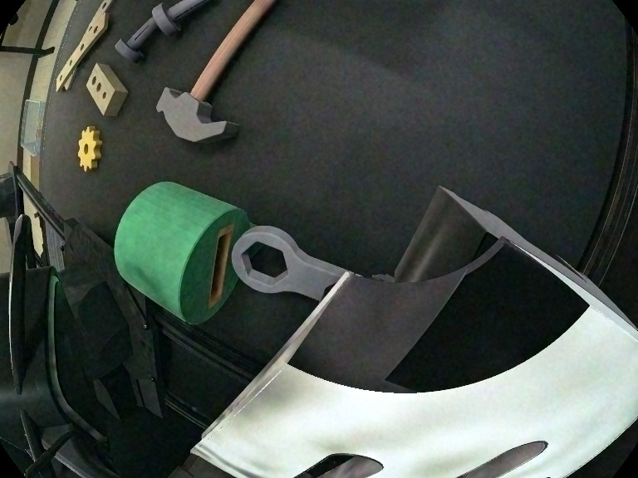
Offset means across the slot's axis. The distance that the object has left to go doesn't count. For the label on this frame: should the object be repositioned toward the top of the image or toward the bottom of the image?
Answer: Bottom

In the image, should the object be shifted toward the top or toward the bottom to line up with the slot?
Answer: Toward the bottom

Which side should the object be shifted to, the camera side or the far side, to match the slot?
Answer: The camera side, 3.2 mm.

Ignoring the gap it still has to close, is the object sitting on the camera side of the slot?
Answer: No

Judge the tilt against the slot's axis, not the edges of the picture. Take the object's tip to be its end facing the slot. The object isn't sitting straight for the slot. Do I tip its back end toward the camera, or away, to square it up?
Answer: Toward

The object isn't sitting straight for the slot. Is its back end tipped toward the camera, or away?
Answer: Away

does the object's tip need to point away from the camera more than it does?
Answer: yes

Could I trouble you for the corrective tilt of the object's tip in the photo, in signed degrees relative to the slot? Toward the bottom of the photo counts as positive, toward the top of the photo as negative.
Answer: -2.8°

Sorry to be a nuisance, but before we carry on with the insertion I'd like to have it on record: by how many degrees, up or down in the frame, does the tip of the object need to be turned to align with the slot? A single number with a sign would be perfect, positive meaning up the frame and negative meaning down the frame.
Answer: +2.8°

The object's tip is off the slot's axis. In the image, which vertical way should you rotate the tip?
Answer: Up
